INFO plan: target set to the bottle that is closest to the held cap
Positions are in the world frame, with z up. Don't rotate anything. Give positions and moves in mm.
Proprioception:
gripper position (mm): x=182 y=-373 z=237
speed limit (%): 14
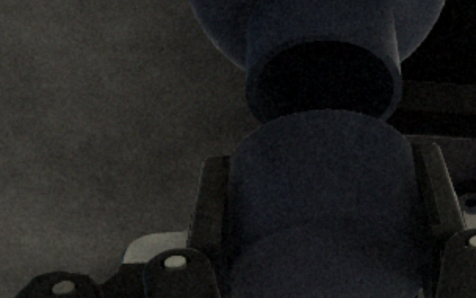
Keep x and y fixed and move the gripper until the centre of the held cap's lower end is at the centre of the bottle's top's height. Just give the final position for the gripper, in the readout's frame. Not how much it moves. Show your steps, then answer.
Now at x=182 y=-373 z=237
Move by x=0 y=0 z=-18
x: 182 + 0 = 182
y: -373 + 0 = -373
z: 237 - 18 = 219
So: x=182 y=-373 z=219
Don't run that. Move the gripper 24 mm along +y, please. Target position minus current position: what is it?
x=0 y=24 z=0
